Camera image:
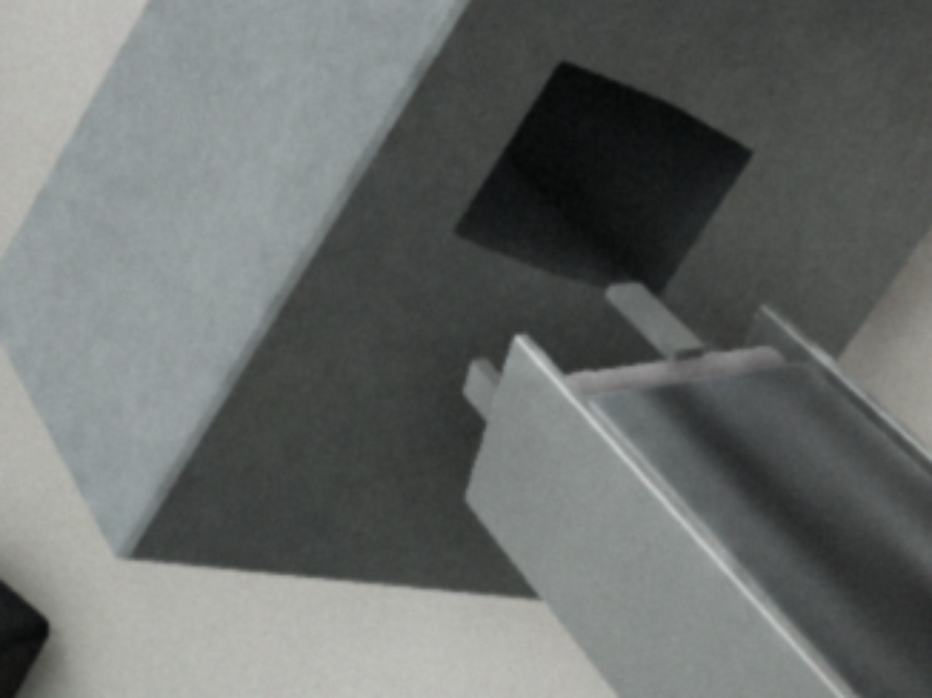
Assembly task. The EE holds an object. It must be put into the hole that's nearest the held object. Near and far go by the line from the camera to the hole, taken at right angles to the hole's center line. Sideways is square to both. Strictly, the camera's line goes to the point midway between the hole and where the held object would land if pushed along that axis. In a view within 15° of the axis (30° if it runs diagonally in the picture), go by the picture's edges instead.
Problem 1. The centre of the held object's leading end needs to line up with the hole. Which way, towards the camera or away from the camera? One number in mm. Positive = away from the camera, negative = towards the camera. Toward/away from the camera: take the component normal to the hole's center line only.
2.2
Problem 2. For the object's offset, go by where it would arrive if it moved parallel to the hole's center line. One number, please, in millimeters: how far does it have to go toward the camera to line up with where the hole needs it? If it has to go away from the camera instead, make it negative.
-2.2 mm
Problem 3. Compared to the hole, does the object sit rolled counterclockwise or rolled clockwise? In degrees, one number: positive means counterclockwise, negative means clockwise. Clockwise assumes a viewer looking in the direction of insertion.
21
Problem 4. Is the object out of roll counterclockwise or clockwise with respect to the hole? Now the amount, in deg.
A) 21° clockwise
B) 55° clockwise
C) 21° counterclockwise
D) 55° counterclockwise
C
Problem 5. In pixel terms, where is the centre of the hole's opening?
(612, 190)
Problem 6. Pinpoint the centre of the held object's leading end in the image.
(586, 359)
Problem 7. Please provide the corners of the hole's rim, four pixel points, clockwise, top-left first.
(565, 53), (758, 146), (652, 306), (447, 239)
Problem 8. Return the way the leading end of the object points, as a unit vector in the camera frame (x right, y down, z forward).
[-0.55, -0.51, 0.66]
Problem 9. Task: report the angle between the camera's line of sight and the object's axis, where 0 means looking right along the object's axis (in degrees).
52°
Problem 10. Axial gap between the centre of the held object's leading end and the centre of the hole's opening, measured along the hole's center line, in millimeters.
10.4 mm
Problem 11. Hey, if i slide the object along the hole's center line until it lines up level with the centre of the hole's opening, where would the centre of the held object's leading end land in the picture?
(503, 271)
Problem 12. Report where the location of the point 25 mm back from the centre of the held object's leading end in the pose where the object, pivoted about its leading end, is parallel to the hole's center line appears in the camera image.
(844, 630)
